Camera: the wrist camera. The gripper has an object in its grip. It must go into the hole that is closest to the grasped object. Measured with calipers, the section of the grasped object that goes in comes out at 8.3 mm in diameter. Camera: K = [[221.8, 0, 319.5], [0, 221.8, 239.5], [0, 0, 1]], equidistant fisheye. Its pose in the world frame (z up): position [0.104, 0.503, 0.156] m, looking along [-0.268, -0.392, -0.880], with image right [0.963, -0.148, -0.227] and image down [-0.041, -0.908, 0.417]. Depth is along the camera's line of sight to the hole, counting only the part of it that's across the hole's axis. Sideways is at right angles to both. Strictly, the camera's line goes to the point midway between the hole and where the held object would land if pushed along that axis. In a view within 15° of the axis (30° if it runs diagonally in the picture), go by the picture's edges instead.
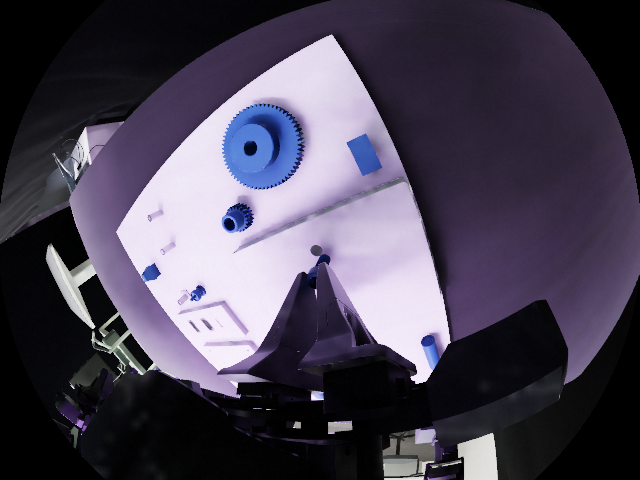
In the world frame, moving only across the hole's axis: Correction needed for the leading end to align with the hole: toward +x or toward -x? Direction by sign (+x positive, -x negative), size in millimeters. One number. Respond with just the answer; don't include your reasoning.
-6
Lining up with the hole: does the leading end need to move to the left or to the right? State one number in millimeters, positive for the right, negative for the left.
-8
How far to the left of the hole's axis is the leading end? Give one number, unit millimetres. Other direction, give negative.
-8
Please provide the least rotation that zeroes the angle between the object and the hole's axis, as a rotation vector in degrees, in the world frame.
[1, 0, 0]
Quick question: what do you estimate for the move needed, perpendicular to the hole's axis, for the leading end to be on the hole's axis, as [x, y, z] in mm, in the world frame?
[-5.8, 5.7, 0.0]
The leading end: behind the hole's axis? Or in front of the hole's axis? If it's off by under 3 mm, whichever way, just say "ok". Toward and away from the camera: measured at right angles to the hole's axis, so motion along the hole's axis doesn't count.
ok
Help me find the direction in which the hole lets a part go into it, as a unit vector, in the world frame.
[0.00, 0.00, -1.00]
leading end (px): (324, 259)
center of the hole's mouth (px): (316, 250)
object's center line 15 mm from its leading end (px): (320, 269)
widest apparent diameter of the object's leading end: 12 px
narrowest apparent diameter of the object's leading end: 10 px
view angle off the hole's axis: 31°
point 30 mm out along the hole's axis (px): (304, 273)
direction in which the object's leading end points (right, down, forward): [0.23, -0.41, 0.89]
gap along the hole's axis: 2 mm
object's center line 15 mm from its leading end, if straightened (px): (320, 270)
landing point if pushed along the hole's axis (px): (325, 257)
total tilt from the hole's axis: 1°
